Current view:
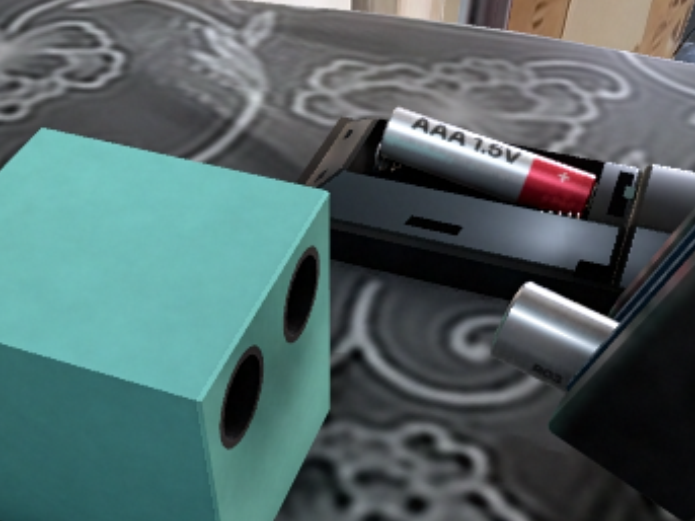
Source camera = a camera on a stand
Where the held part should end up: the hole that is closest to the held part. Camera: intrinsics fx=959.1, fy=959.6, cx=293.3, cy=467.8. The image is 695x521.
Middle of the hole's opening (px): [302, 295]
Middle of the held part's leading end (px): [505, 317]
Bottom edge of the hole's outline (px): [292, 335]
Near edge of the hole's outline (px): [289, 292]
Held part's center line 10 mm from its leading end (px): [579, 352]
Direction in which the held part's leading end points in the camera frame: [-0.86, -0.47, 0.22]
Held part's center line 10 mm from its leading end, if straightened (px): [586, 336]
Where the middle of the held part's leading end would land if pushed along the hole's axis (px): [298, 266]
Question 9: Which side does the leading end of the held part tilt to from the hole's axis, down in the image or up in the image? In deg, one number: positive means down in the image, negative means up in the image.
-11
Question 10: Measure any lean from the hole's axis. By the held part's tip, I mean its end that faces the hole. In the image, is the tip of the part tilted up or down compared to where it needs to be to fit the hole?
up
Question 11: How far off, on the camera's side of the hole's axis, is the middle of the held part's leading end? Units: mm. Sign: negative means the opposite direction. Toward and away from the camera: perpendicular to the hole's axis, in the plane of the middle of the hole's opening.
5
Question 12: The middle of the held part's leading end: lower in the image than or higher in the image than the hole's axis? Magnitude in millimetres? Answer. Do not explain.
Higher, 4 mm
